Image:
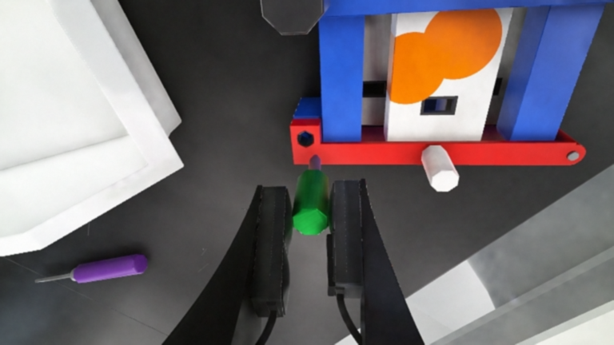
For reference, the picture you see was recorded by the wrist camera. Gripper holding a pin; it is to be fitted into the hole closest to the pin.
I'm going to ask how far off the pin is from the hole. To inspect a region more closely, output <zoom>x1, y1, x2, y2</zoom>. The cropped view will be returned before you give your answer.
<zoom>280, 110, 380, 210</zoom>
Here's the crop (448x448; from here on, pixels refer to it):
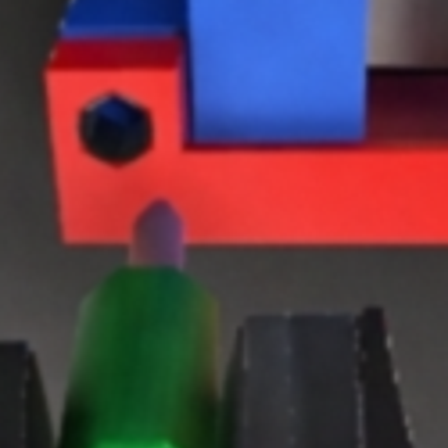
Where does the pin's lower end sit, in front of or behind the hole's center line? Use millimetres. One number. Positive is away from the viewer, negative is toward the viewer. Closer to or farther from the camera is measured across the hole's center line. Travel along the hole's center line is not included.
+3.7
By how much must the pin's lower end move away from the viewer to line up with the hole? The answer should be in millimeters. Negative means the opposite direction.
-3.7
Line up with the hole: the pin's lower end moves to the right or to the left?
left
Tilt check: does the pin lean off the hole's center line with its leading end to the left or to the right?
left
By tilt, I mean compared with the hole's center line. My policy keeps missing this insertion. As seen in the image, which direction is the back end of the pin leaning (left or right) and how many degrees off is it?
Right, 3.3 degrees
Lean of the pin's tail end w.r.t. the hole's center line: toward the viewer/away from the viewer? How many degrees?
0.8 degrees toward
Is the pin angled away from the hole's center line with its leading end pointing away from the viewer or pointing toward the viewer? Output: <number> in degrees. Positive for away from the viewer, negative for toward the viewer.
+0.8
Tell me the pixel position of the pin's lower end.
(160, 208)
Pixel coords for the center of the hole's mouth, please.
(115, 129)
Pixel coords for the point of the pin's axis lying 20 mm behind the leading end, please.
(152, 299)
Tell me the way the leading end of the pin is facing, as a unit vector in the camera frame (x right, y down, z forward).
[0.06, -0.53, 0.85]
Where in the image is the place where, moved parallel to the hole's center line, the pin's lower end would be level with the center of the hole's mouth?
(168, 170)
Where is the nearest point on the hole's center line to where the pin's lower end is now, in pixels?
(104, 165)
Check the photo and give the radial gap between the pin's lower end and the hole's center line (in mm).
8.4
